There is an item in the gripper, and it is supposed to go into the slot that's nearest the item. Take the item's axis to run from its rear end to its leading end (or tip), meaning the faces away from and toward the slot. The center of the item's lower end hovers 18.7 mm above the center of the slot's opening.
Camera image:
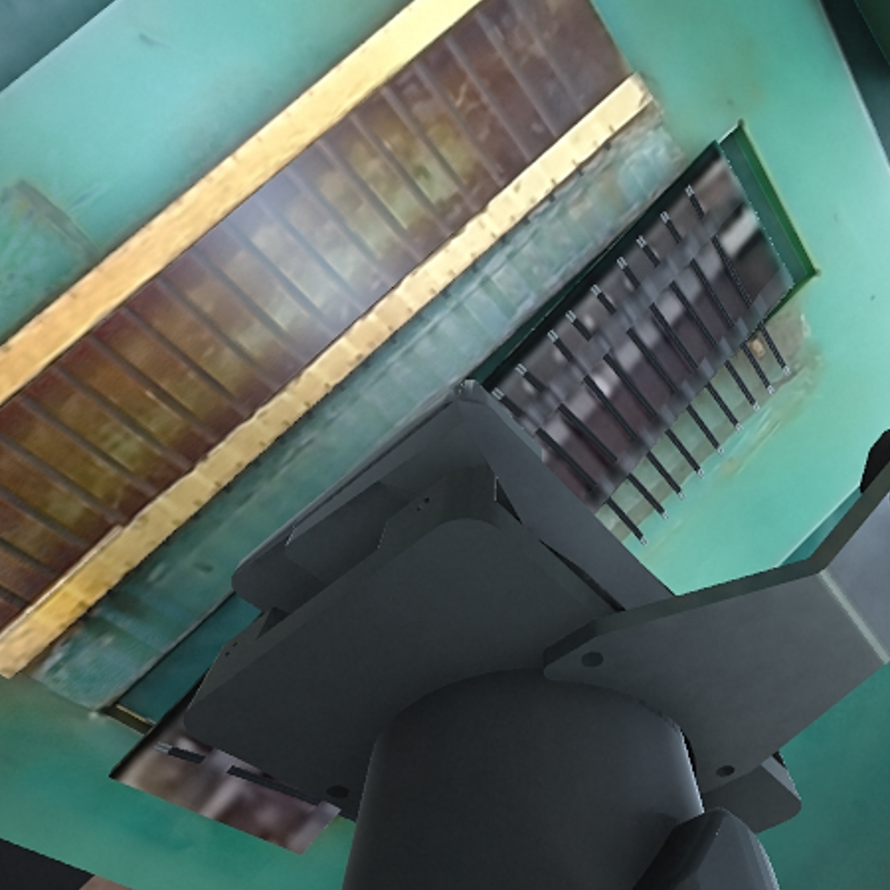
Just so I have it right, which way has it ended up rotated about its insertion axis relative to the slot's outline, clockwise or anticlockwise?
Anticlockwise

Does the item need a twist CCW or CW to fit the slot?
It needs a 1.7° twist CW.

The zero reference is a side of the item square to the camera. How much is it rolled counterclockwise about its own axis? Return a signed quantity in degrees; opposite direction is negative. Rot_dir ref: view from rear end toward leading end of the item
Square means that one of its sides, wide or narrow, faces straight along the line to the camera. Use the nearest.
-9.7

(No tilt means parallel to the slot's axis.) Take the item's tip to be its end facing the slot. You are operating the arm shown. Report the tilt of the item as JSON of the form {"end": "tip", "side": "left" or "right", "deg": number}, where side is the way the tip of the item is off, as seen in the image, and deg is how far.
{"end": "tip", "side": "left", "deg": 6.3}

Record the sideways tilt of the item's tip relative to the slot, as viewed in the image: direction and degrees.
Left, 6.3°

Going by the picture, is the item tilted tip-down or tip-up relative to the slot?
tip-down

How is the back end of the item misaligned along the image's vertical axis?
Tilted up

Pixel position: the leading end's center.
(513, 481)

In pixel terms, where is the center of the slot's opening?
(502, 466)

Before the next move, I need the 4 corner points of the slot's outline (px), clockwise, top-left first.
(101, 712), (739, 121), (817, 273), (272, 802)

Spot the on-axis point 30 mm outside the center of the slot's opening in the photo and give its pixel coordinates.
(525, 492)

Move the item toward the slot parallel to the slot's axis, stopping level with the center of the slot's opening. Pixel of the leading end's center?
(500, 466)
